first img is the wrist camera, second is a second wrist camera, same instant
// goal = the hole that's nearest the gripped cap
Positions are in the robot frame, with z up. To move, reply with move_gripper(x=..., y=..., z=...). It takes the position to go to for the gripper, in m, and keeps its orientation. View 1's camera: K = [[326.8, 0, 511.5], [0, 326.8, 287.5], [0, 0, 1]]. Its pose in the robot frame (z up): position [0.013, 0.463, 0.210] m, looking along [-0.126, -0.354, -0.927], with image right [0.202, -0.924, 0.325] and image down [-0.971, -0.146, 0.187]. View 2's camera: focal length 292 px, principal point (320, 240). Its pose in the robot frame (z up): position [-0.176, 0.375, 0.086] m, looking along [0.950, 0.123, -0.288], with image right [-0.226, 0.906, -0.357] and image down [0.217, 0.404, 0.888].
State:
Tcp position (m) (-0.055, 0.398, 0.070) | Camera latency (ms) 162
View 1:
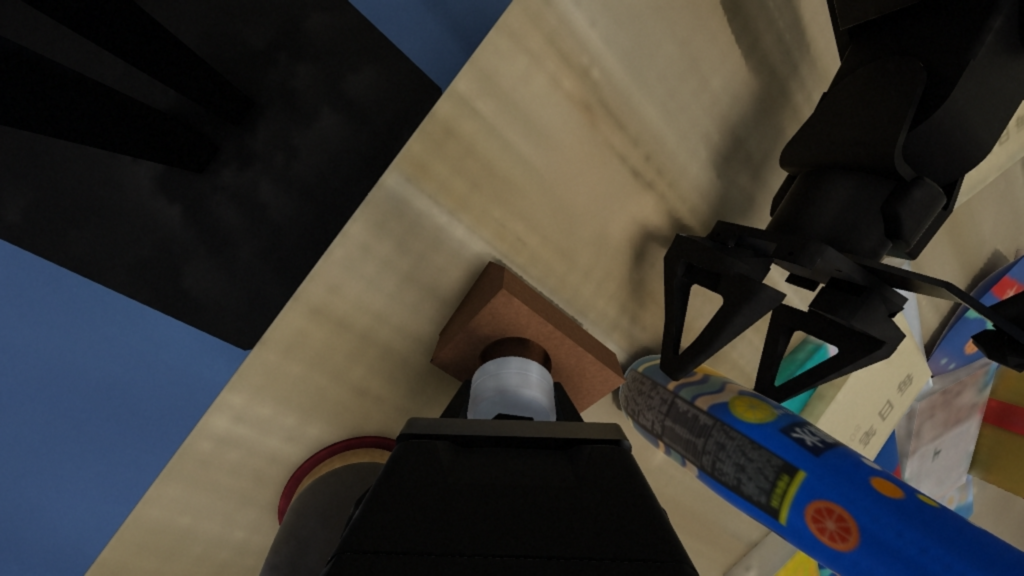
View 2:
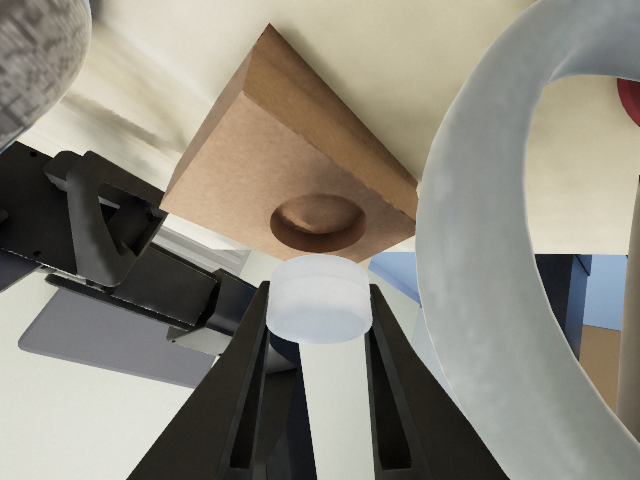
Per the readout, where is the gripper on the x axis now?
-0.055
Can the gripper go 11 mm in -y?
move_gripper(x=-0.055, y=0.387, z=0.070)
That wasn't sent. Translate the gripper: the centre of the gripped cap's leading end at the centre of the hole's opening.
move_gripper(x=-0.054, y=0.389, z=0.048)
